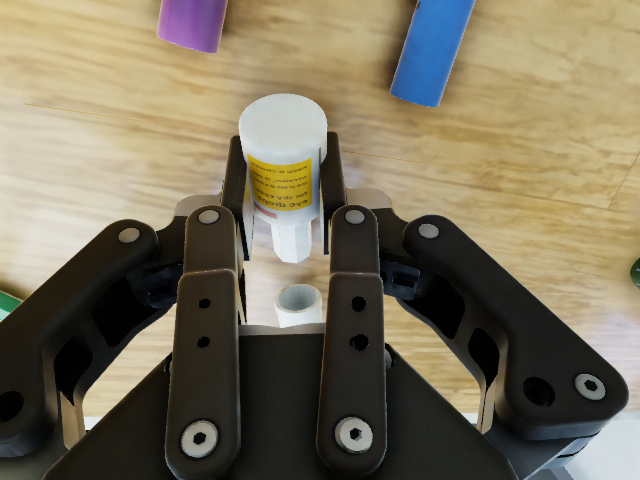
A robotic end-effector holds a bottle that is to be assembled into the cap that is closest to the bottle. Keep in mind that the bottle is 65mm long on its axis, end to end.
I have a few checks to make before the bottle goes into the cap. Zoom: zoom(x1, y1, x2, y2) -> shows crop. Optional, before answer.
zoom(180, 120, 410, 350)
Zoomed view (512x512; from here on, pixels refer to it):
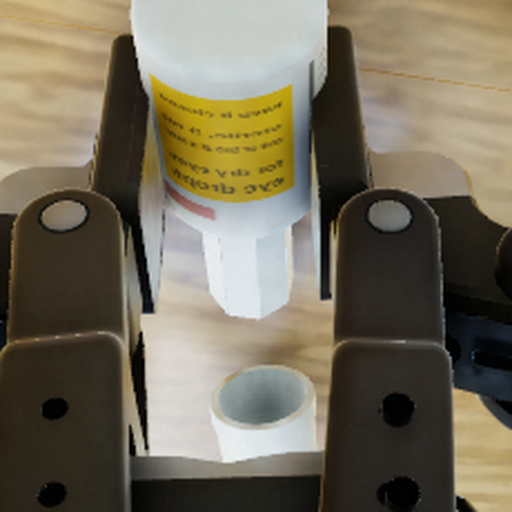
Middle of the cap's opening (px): (261, 395)
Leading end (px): (251, 284)
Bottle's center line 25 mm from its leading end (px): (244, 196)
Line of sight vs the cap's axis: 52 deg
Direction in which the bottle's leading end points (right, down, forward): [0.00, 0.58, 0.82]
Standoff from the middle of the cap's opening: 20 mm
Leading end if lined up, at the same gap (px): (248, 302)
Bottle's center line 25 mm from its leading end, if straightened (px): (234, 157)
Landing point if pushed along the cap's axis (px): (264, 375)

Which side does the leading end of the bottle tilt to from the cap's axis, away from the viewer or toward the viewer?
Away

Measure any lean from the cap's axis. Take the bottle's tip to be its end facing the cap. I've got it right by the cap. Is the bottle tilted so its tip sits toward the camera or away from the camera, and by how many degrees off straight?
Tip away from the camera, 24°

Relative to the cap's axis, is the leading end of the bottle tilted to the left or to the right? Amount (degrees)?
2 deg left

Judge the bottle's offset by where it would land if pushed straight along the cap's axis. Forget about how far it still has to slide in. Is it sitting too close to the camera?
No

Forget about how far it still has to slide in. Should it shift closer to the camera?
Yes
